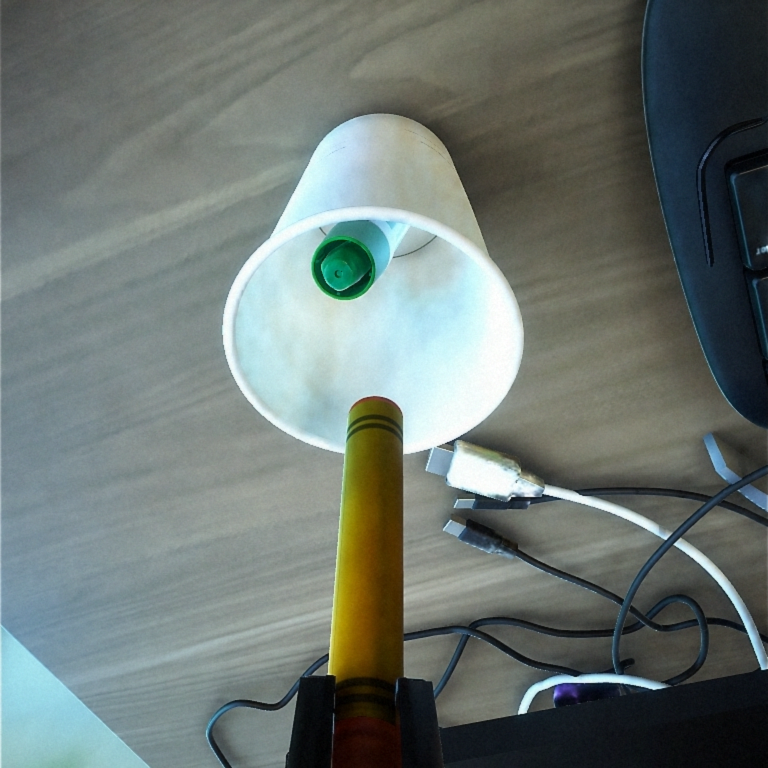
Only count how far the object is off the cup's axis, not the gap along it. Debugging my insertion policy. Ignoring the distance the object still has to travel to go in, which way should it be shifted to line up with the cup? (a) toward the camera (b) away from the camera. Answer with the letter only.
a
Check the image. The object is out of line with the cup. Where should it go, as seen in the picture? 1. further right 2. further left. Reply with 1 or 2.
2
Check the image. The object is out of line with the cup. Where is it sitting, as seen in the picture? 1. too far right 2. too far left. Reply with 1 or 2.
1
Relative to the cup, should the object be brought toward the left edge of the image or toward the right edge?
It should be brought toward the left edge.
